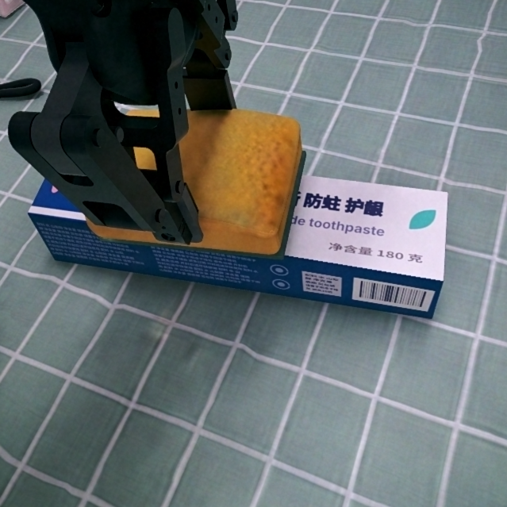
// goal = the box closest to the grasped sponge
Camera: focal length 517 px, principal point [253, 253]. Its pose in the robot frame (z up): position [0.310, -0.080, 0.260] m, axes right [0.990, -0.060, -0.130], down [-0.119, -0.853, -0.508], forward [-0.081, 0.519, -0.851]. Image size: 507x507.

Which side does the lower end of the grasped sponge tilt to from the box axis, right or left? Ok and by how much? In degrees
right, 2°
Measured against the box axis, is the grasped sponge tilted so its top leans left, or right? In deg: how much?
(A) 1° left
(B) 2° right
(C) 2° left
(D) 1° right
C
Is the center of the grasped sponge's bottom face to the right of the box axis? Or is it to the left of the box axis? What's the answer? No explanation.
left
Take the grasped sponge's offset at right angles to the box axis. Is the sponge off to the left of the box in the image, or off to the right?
It's off to the left.
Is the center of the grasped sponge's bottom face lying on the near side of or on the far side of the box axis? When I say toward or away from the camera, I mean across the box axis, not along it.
far side
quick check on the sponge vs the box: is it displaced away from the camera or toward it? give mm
away from the camera, 4.7 mm
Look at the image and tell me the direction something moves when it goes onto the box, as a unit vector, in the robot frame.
[0.00, 0.00, -1.00]
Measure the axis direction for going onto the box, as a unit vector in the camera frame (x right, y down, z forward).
[0.13, 0.51, 0.85]
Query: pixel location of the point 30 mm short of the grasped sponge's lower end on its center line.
[188, 160]
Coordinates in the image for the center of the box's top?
[225, 203]
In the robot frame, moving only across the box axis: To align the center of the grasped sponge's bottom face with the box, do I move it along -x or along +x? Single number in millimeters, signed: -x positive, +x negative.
-10.2
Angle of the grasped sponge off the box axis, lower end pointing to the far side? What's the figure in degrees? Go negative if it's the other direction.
-1
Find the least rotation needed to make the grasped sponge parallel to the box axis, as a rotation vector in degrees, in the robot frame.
[0, 3, 0]
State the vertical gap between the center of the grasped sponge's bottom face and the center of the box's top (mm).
4.2 mm
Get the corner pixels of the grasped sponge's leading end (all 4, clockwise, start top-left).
[139, 146], [307, 154], [284, 261], [99, 242]
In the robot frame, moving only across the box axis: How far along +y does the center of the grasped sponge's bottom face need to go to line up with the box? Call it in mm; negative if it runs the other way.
-2.5
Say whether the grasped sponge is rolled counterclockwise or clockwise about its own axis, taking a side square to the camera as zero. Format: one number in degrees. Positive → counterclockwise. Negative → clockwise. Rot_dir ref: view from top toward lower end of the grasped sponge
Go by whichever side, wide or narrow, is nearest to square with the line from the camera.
-33
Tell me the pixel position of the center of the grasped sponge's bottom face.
[204, 197]
